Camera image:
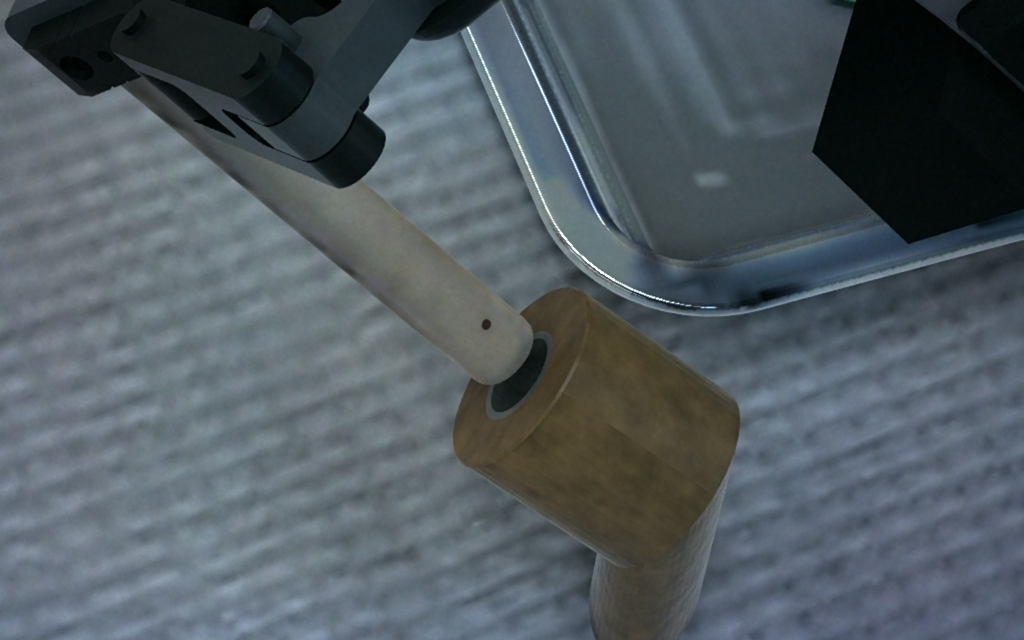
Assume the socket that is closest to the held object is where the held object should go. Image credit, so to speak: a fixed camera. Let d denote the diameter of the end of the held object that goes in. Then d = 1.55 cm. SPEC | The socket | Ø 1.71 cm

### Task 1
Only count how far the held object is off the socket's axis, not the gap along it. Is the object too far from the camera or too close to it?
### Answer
Too far from the camera, by 1.7 mm.
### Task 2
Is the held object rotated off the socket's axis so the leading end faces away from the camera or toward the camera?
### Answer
away
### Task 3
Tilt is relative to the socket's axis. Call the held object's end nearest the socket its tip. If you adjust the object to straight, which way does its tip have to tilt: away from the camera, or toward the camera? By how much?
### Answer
Toward the camera, 7 degrees
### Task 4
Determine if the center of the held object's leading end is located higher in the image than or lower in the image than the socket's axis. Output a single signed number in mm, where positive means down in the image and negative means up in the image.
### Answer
-1.8
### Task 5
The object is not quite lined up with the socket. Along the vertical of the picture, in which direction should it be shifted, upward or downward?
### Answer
Downward
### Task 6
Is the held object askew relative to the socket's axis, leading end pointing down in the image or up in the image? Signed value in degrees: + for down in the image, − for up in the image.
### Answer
5
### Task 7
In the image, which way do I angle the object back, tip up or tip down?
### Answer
Tip up
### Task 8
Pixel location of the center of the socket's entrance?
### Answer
(519, 375)
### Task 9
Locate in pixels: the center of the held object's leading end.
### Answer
(509, 357)
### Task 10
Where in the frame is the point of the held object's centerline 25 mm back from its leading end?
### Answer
(423, 285)
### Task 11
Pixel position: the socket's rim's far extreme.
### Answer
(505, 365)
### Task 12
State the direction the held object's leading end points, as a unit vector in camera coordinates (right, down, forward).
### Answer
[0.66, 0.56, 0.49]
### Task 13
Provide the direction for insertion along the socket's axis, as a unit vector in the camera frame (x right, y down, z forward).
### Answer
[0.76, 0.52, 0.39]
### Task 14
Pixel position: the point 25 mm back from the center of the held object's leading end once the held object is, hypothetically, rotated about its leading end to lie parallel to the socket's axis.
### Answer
(411, 290)
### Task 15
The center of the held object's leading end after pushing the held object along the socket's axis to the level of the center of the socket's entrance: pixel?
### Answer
(521, 365)
